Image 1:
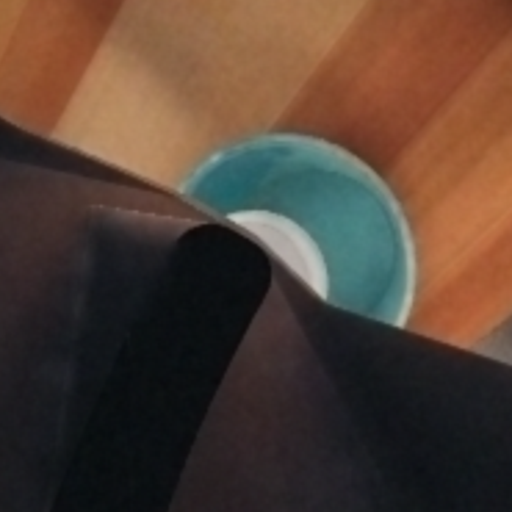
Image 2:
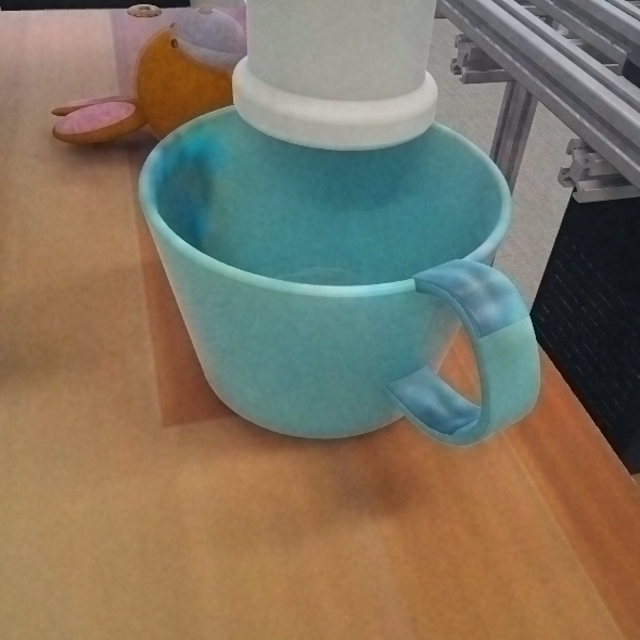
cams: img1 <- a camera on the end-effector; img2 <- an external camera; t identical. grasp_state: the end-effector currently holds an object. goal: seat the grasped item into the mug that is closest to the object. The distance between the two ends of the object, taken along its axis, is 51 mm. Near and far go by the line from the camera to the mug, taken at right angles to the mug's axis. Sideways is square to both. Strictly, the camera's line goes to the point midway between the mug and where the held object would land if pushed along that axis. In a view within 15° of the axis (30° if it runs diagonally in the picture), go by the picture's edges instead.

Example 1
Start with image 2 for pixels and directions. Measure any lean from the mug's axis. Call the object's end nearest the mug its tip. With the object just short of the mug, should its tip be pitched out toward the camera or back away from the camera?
Back away from the camera

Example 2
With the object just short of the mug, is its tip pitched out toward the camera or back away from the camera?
Out toward the camera
